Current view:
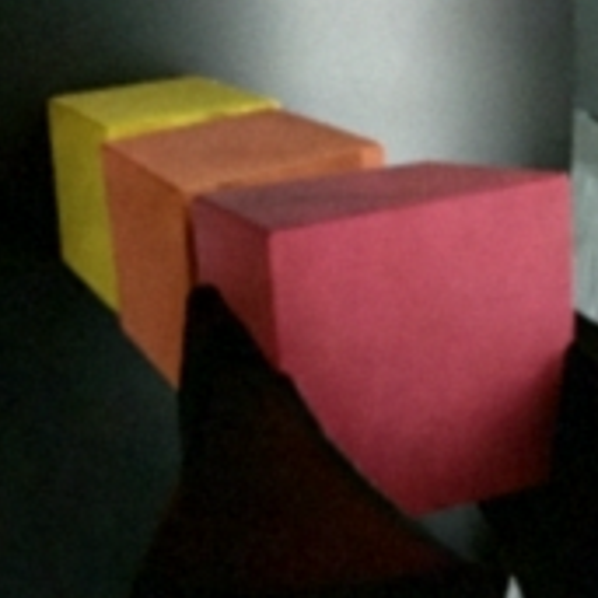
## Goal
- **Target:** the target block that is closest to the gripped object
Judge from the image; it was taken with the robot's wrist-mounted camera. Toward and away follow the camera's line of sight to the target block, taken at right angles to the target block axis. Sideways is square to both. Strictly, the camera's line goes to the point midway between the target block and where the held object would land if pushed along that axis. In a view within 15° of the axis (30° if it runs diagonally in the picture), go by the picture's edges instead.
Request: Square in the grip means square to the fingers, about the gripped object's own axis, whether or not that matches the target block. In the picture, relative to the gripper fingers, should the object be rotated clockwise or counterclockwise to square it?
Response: It should be rotated clockwise.
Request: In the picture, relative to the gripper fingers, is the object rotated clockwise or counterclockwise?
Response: It's rotated counterclockwise.
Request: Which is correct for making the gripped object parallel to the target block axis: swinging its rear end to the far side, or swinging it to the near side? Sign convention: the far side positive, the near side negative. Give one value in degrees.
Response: 15
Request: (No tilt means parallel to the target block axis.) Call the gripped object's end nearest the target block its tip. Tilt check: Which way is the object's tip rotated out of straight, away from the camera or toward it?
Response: The tip is rotated 15° away from the camera.
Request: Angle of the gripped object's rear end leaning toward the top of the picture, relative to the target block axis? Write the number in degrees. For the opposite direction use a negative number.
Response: 1
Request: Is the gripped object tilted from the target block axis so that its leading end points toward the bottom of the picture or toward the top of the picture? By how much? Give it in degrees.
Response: 1 deg down
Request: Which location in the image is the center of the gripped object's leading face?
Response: (325, 298)
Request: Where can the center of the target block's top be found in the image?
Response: (296, 280)
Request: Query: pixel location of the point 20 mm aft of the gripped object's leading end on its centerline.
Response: (382, 333)
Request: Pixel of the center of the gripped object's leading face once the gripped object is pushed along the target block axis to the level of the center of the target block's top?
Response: (298, 281)
